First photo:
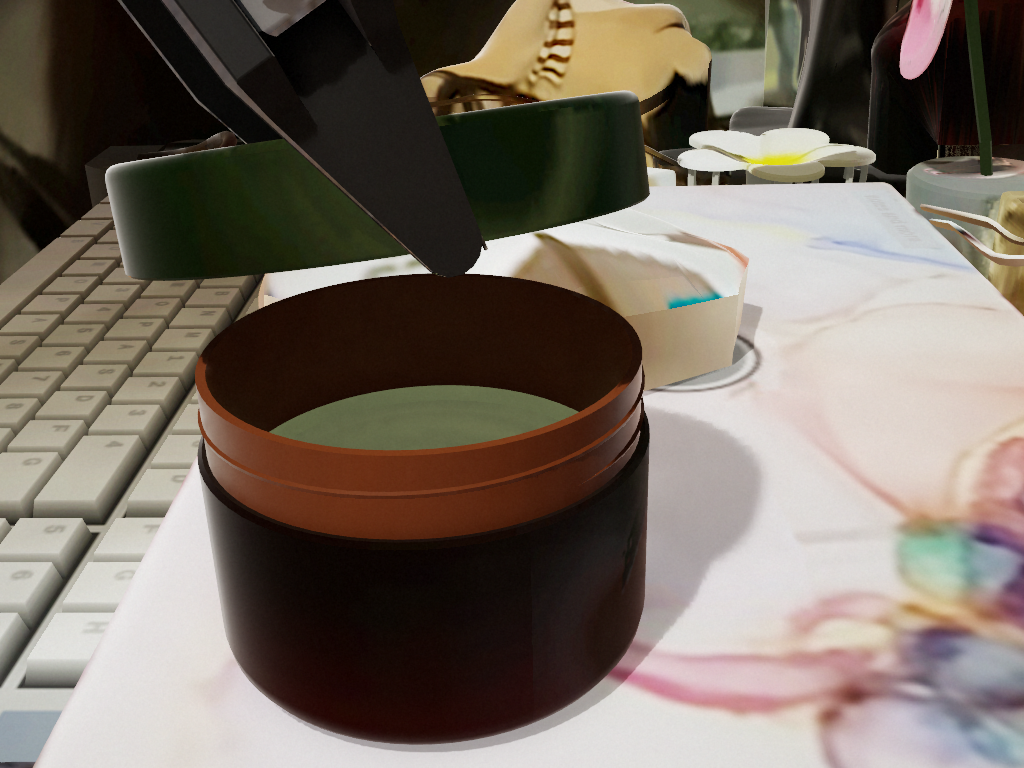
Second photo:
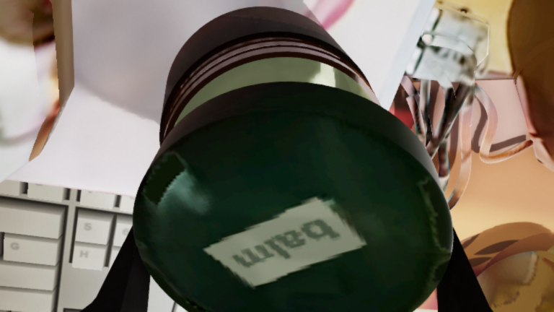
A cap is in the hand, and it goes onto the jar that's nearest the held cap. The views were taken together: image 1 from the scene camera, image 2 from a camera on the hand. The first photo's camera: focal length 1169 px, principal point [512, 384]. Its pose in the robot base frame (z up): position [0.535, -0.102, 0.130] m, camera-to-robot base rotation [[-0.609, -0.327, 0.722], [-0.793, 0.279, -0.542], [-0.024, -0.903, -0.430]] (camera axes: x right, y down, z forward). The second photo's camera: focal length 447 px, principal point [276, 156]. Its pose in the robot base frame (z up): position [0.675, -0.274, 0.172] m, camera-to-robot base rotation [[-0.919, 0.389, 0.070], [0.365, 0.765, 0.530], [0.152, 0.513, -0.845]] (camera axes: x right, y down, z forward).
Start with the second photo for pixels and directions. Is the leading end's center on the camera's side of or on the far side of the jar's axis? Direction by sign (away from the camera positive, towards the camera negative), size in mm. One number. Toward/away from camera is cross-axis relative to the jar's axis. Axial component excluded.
3

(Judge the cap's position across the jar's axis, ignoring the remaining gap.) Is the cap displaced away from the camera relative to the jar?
Yes

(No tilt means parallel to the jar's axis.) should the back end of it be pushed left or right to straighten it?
right
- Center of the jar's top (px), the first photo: [420, 348]
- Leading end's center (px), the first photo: [392, 230]
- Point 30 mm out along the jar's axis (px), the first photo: [409, 171]
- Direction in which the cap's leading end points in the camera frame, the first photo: [0.14, 0.96, 0.22]
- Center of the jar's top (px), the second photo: [279, 163]
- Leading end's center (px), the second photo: [291, 212]
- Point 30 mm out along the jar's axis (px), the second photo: [296, 223]
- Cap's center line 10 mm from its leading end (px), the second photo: [289, 237]
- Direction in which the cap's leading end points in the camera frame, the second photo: [0.09, -0.56, 0.82]
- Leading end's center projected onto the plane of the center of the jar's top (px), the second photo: [280, 172]
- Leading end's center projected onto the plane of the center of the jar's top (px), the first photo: [400, 352]
